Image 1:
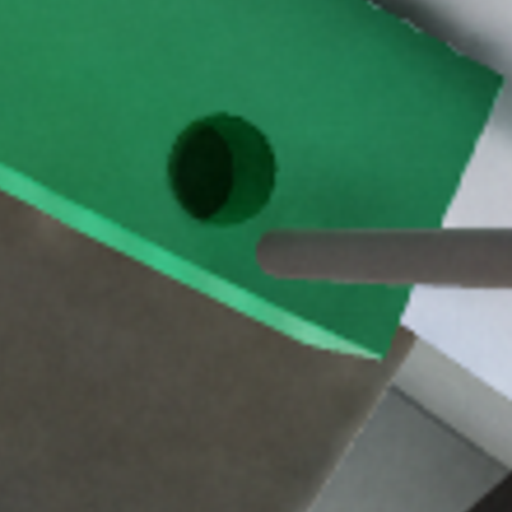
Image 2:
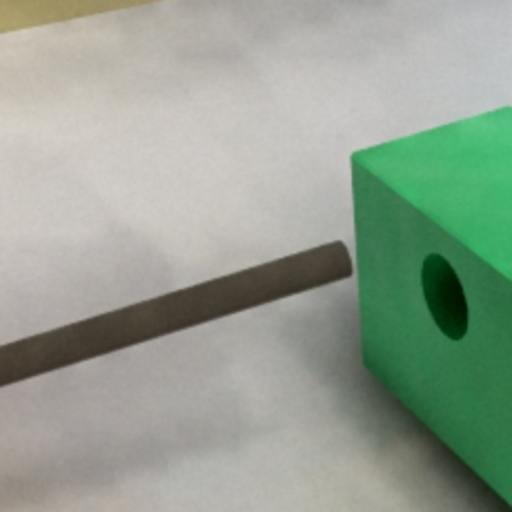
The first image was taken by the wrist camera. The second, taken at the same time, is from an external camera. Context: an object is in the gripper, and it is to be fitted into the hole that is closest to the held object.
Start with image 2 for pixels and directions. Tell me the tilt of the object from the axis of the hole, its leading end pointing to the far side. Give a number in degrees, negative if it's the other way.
-6
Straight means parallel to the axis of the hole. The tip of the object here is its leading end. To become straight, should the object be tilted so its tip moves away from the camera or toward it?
It should be tilted so its tip moves away from the camera.
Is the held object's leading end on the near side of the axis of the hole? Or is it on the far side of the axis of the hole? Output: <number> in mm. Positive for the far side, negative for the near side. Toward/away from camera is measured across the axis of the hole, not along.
1.3
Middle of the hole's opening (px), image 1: (222, 169)
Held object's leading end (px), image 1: (279, 252)
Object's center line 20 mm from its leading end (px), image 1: (386, 256)
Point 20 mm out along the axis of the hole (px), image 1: (295, 167)
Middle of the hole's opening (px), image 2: (444, 296)
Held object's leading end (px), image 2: (344, 258)
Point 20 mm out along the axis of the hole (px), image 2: (282, 348)
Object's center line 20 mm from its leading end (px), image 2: (176, 311)
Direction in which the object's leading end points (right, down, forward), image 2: [0.95, -0.30, 0.12]
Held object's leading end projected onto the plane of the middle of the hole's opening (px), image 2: (419, 235)
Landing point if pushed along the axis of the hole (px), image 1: (246, 249)
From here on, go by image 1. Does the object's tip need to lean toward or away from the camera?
It needs to lean away from the camera.
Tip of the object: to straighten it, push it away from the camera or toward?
Away
